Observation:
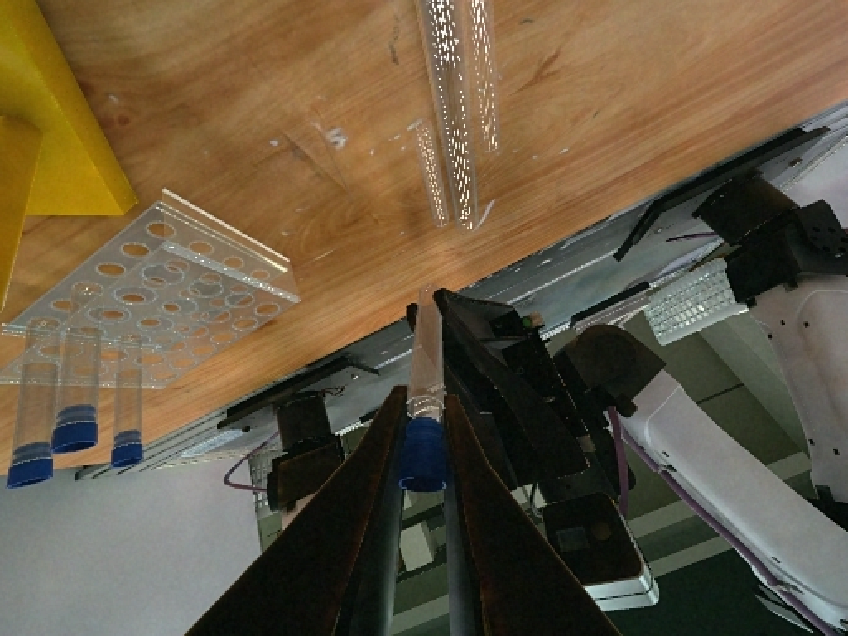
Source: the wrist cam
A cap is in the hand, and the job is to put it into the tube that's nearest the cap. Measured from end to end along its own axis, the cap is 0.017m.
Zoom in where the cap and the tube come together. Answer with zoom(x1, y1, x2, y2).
zoom(310, 340, 480, 510)
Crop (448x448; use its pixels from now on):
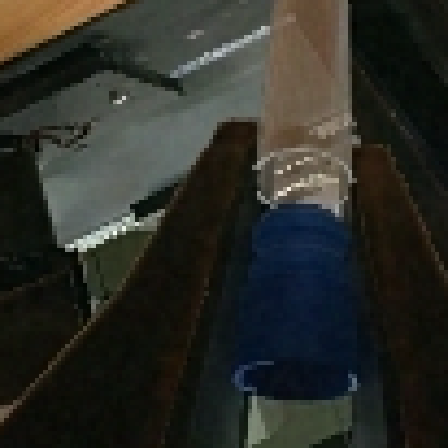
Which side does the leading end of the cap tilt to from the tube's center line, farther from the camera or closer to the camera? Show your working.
If it were straight, the cap would be seen about 55° from end-on
It's seen about 63° from end-on
Its back end leans 63 - 55 = 8° farther from the camera, so its leading end points closer to the camera
Final answer: Closer
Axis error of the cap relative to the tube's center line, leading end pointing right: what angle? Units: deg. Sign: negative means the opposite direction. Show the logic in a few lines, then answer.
Leading end at [301, 222]
10 mm back along its center line: [298, 311]
If it were straight, that would be at [297, 305]
The difference has a component of 0.6 px right
At about 9.48 px/mm, that's 0.6 / 9.48 = 0.1 mm
Its back end leans asin(0.1 / 10) = 1° that way, so its leading end points left
Final answer: -1
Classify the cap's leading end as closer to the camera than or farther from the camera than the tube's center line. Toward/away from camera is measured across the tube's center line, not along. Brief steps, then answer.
Leading end at [301, 222], tube at [302, 182]
Gap along the axis ≈ 3.9 mm
Pushed straight in, it lands at [302, 194]
Its miss has a component of 11.1 px farther from the camera
Scale that way ≈ 5.35 px/mm
Offset = 11.1 / 5.35 = 2.1 mm
Final answer: Farther
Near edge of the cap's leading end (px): [302, 198]
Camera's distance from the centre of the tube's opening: 9.4 cm
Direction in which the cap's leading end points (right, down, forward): [0.04, -0.68, 0.73]
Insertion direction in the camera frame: [0.04, -0.57, 0.82]
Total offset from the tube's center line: 2.1 mm
